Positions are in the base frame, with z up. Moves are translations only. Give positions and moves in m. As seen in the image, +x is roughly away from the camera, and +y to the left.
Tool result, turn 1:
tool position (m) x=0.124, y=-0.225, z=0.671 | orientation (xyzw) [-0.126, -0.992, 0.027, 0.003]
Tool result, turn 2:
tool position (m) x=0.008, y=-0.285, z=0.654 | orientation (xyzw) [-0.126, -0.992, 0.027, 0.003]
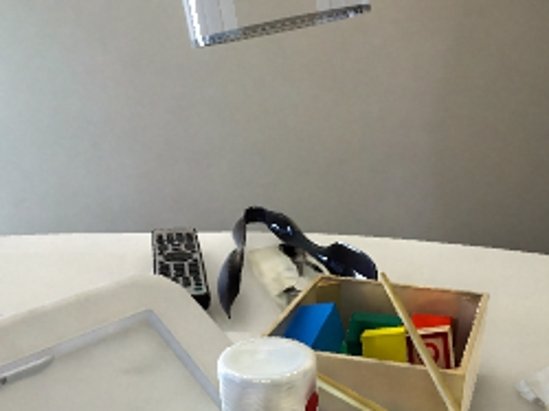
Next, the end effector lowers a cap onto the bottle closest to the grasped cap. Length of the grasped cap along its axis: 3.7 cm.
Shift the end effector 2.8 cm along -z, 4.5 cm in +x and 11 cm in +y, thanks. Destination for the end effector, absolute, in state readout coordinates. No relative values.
x=0.053, y=-0.175, z=0.626
